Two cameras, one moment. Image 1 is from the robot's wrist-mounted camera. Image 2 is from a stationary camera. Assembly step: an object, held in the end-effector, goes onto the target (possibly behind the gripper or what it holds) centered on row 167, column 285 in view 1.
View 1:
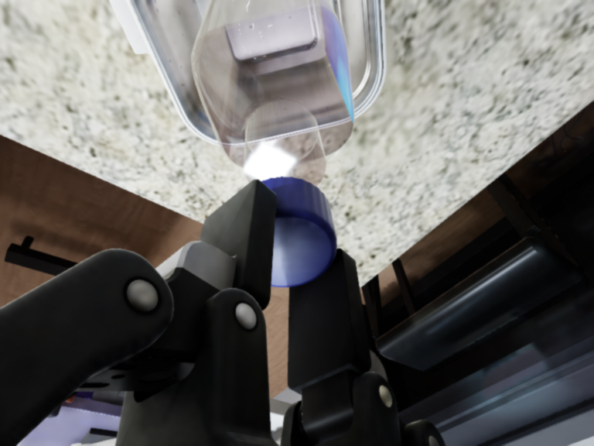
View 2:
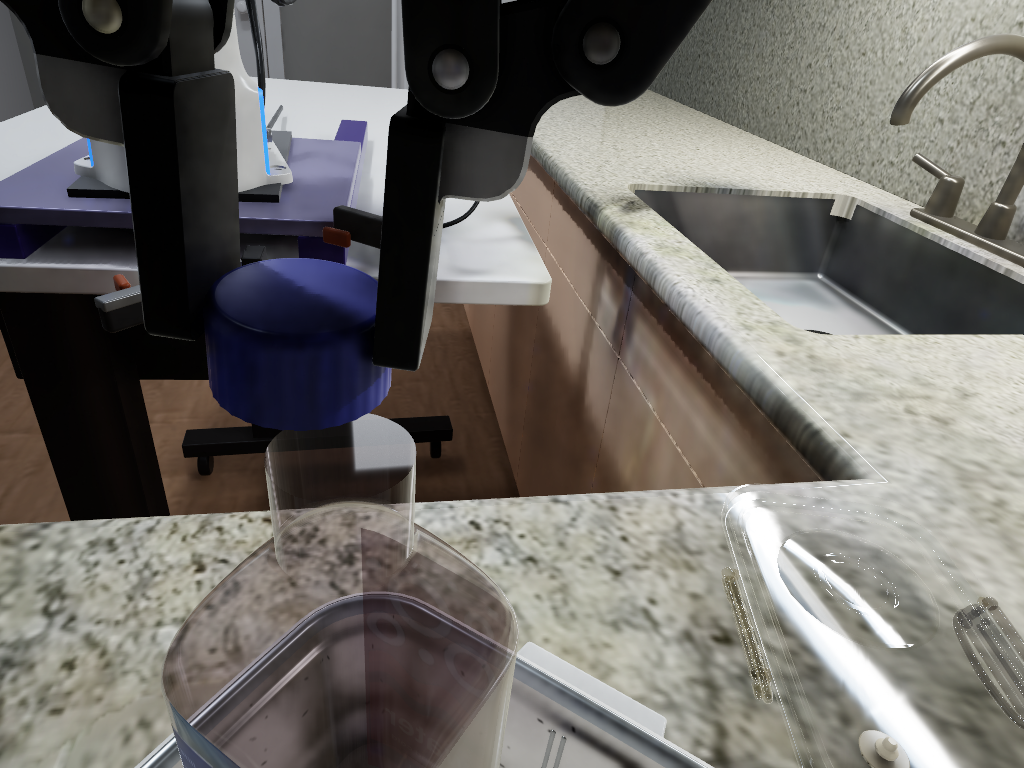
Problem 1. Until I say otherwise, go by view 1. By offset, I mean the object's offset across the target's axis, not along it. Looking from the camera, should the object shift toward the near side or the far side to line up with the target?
Near side
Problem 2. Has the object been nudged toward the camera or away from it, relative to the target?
Away from it
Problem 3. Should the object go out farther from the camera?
No
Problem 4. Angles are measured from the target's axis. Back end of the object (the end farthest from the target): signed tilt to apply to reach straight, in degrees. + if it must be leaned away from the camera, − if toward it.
5°
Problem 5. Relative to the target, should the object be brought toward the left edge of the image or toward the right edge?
It should be brought toward the right edge.
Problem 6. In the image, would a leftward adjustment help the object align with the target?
No
